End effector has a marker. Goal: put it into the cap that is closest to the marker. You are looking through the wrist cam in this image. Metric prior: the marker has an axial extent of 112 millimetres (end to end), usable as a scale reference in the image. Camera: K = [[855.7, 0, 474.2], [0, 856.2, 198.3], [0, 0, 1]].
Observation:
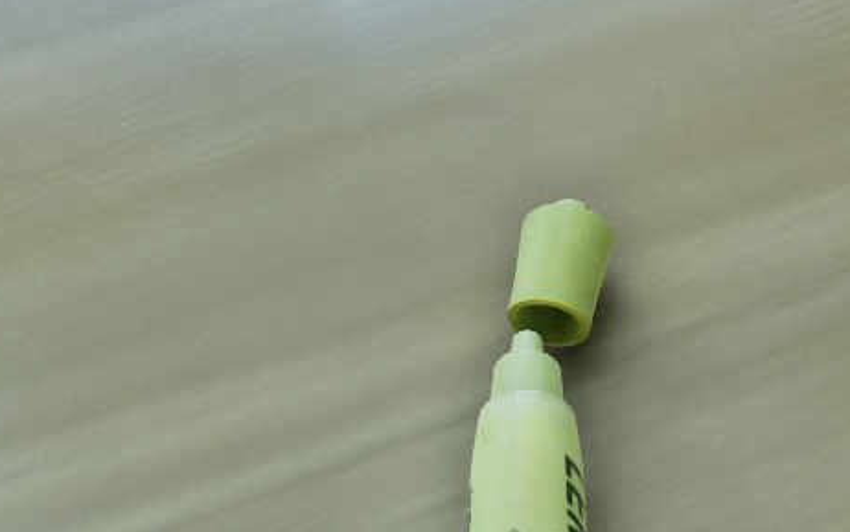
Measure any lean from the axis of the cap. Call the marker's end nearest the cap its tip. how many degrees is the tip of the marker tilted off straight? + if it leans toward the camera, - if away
-11°
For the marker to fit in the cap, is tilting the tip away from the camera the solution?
No
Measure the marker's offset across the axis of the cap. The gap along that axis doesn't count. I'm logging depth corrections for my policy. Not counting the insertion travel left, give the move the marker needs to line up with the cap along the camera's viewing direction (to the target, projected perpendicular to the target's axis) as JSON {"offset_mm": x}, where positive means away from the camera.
{"offset_mm": 2}
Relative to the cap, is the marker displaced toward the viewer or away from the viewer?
Toward the viewer
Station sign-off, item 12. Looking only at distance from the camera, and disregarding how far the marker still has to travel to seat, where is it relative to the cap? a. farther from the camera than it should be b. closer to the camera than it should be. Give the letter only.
b
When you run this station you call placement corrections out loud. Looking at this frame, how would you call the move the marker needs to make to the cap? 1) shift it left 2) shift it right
2
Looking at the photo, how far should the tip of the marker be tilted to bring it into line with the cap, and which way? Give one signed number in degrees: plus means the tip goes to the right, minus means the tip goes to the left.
10°
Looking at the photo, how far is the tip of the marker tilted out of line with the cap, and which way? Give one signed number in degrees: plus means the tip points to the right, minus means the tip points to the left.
-10°
